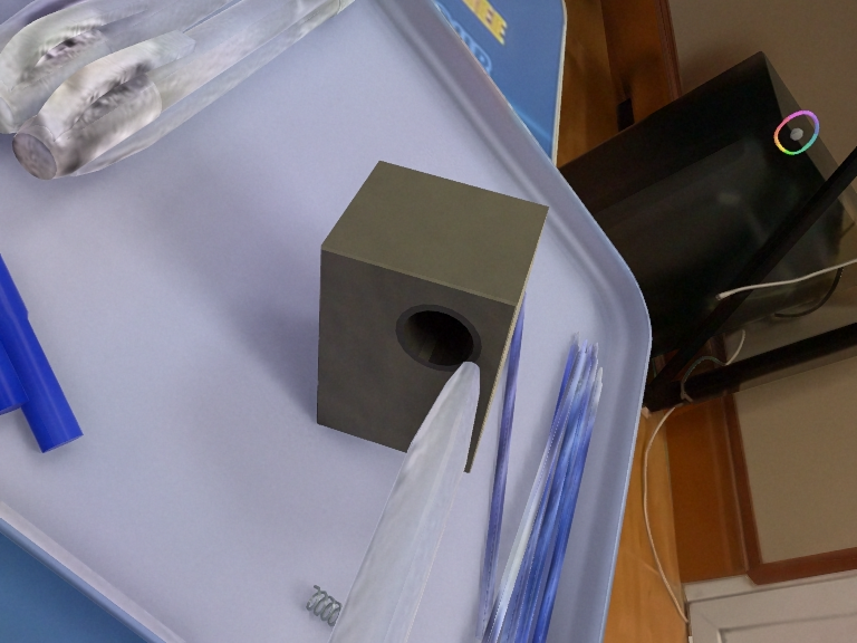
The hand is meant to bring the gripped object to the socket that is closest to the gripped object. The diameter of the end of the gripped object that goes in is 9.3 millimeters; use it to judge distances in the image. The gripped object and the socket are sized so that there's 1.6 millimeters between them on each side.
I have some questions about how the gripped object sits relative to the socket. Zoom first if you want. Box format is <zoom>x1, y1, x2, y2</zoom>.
<zoom>320, 170, 630, 480</zoom>
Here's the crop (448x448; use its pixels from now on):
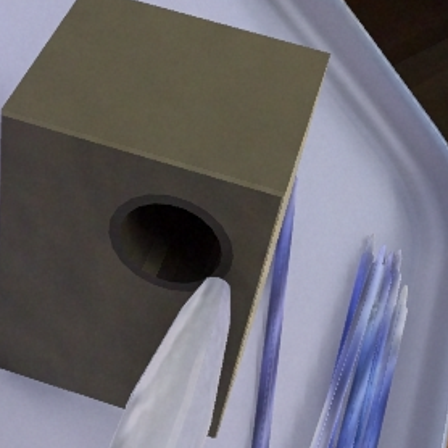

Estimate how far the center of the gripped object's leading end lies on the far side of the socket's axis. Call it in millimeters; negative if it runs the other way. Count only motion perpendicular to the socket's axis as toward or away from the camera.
2.9

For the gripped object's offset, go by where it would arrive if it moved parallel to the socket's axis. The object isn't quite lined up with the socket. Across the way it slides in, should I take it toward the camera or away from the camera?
toward

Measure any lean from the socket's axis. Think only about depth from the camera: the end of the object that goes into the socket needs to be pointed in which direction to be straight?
Away from the camera

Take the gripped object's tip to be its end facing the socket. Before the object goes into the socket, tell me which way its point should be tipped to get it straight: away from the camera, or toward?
Away

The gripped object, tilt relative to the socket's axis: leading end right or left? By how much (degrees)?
0°

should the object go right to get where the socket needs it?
no

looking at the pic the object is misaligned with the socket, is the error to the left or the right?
to the right

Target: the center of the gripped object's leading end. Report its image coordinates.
(217, 285)

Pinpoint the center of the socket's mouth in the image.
(170, 244)

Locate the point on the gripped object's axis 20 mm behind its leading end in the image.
(164, 426)

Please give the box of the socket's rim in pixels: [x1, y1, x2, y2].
[119, 203, 221, 283]

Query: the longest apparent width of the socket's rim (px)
106 px

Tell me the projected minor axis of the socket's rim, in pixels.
73 px

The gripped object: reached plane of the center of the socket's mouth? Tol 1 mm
Yes

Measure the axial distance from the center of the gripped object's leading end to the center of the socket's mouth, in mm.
0.7 mm

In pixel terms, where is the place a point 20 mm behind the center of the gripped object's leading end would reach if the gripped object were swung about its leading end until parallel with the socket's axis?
(170, 414)

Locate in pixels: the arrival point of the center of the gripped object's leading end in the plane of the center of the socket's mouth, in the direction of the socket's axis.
(218, 281)
